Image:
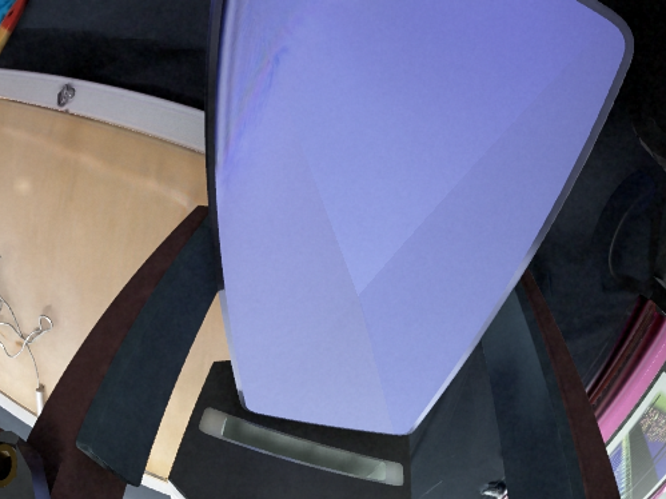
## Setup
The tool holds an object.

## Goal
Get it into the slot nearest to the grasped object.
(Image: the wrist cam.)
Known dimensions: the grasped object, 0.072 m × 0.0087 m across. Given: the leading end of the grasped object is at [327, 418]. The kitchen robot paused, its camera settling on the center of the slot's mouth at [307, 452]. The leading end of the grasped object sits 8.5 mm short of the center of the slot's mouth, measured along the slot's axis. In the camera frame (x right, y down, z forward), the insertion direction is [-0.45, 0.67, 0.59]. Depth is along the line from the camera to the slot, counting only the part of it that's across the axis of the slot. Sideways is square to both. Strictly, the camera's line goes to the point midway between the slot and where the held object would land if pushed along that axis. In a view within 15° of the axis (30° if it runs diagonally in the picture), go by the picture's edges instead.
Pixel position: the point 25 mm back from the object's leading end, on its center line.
[334, 389]
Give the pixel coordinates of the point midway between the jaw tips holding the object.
[363, 246]
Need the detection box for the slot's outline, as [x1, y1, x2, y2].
[219, 416, 385, 481]
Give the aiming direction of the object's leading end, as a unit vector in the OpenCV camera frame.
[-0.20, 0.66, 0.72]
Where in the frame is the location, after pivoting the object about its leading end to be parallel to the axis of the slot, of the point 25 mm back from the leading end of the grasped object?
[351, 387]
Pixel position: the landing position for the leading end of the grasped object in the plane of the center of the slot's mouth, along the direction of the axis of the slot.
[320, 427]
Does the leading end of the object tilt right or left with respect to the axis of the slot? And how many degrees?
right, 10°
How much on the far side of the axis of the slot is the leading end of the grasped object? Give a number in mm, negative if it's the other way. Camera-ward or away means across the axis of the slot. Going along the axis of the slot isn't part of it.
14.2
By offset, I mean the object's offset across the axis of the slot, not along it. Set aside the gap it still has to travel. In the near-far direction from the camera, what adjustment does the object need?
Move it nearer the camera.
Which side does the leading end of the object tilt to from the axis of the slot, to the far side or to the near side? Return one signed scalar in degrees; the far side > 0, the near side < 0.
12
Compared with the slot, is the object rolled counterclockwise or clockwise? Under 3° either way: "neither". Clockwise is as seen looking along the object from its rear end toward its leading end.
neither
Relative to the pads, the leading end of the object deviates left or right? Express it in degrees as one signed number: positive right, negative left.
0
